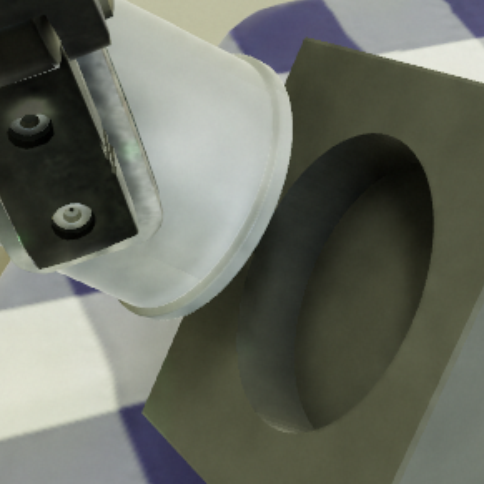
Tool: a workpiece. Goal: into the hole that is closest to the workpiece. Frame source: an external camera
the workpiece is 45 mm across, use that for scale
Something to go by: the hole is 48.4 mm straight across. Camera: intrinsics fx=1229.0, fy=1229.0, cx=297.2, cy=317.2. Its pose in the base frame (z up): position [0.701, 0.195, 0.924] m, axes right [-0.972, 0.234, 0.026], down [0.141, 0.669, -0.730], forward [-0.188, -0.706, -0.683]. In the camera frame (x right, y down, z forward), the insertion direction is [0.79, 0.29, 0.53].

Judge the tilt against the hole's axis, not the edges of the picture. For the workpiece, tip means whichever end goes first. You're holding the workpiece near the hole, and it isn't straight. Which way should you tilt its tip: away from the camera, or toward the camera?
toward
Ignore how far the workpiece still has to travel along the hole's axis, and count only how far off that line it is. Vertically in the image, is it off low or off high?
High
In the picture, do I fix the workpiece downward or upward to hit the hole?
Fix it downward in the picture.
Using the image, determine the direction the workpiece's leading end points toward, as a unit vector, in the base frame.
[-0.78, -0.05, -0.62]
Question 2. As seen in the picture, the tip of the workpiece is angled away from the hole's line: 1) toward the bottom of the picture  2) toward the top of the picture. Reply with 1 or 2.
1
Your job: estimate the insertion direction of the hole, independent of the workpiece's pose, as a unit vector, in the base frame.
[-0.83, 0.00, -0.55]
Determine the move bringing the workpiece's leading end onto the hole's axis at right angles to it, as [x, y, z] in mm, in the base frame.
[-2.7, 20.6, 4.1]
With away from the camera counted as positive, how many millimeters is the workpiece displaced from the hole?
20 mm
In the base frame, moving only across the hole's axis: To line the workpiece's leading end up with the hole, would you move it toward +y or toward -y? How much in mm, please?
21 mm +y
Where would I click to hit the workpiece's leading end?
(199, 189)
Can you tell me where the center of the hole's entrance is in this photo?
(326, 280)
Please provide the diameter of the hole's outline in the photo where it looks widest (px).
314
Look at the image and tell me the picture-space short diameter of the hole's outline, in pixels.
172
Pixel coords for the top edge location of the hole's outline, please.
(384, 134)
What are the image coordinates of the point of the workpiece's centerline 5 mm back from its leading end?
(174, 177)
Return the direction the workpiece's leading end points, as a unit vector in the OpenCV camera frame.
[0.73, 0.31, 0.61]
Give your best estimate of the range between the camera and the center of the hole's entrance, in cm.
19.0 cm
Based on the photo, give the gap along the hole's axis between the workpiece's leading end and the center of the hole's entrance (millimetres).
16
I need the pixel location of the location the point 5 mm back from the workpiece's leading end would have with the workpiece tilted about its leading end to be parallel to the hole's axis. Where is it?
(172, 178)
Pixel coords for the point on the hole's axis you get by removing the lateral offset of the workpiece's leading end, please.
(241, 247)
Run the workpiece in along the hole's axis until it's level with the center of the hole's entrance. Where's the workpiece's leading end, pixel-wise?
(279, 221)
